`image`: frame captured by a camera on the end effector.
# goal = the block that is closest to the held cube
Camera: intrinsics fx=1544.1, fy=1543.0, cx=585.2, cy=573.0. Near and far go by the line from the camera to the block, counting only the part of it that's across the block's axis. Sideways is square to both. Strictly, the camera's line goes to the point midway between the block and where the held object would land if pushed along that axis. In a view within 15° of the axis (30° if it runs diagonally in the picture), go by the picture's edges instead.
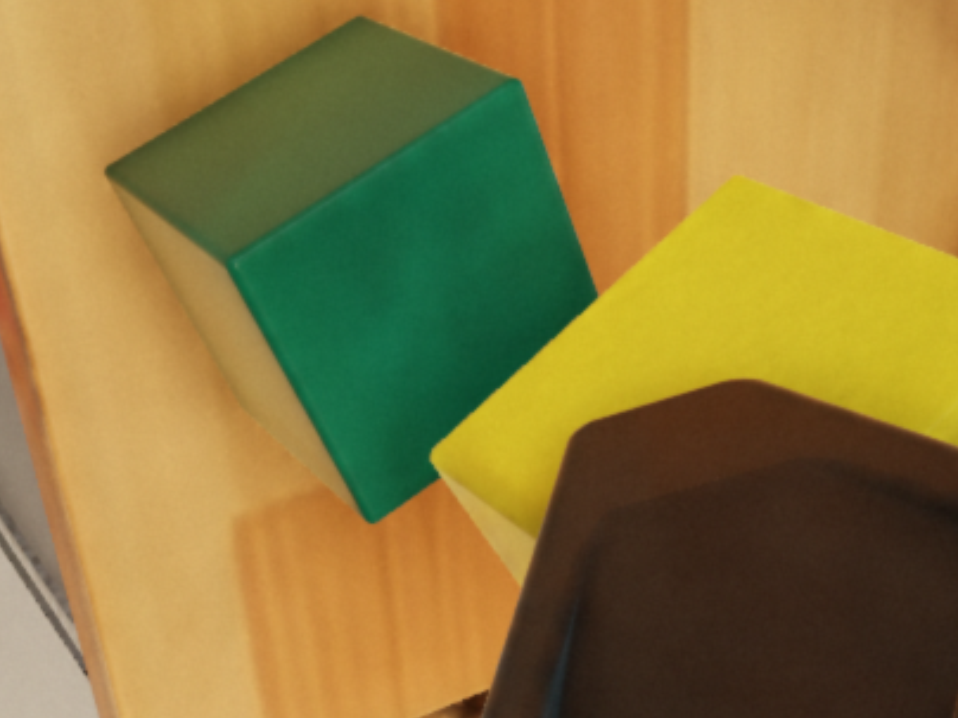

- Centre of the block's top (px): [445, 313]
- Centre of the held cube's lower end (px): [661, 449]
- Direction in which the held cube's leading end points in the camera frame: [-0.58, -0.43, 0.69]
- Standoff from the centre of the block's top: 27.8 mm
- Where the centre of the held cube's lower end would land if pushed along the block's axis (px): [471, 327]
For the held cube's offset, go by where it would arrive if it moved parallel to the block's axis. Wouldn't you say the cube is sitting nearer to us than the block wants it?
No
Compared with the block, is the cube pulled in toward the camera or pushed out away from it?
Pushed out
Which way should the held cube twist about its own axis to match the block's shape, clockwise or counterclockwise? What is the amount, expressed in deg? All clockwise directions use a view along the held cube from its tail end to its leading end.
Clockwise, 9°
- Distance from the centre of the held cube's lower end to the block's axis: 3.1 mm
